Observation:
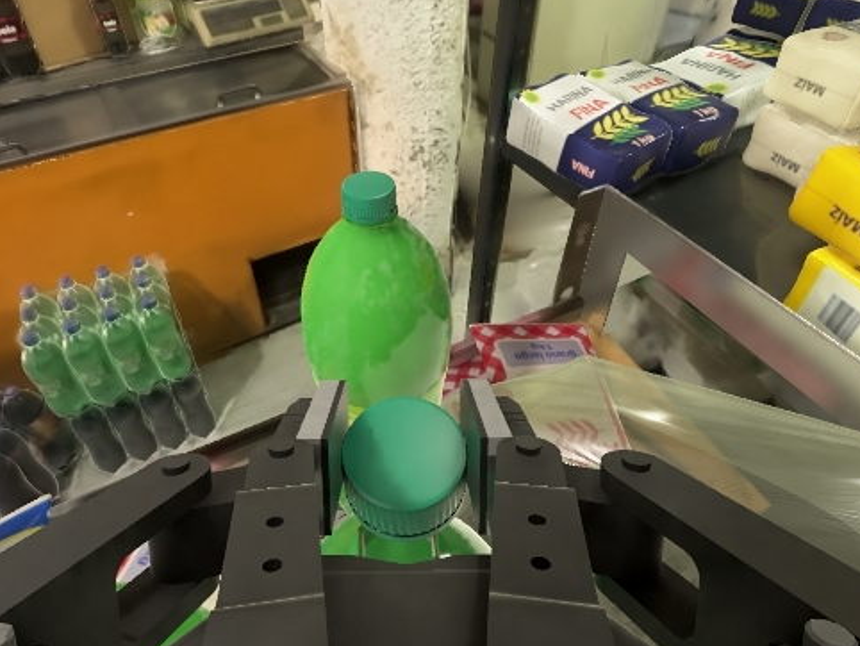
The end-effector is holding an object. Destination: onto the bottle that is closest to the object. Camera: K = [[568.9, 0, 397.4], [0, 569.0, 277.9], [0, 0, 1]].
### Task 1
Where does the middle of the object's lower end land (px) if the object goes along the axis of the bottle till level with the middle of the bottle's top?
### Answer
(407, 541)
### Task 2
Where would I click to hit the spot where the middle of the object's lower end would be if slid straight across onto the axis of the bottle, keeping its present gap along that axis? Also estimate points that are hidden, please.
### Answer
(394, 480)
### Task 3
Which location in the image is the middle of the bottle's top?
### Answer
(397, 542)
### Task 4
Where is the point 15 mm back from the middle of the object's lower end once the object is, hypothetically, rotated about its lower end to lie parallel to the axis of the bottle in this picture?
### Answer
(404, 447)
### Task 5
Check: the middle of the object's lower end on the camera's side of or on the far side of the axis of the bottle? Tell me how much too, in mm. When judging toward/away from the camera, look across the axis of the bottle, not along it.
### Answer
Far side, 0.1 mm
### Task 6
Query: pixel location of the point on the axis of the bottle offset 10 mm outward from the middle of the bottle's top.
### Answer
(397, 526)
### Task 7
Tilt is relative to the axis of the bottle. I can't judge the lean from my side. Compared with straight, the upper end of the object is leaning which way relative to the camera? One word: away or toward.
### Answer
toward
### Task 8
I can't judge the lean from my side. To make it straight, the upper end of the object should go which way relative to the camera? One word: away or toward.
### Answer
away
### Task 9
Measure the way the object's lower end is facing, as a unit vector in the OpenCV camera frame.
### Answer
[0.02, 0.71, 0.71]
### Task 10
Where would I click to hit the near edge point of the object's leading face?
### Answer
(408, 542)
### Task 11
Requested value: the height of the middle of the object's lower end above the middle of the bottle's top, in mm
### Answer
35.9 mm
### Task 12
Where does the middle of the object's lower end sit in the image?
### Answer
(405, 479)
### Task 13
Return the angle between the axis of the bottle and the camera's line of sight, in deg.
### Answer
24 deg
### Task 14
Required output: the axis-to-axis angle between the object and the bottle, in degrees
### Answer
4 deg
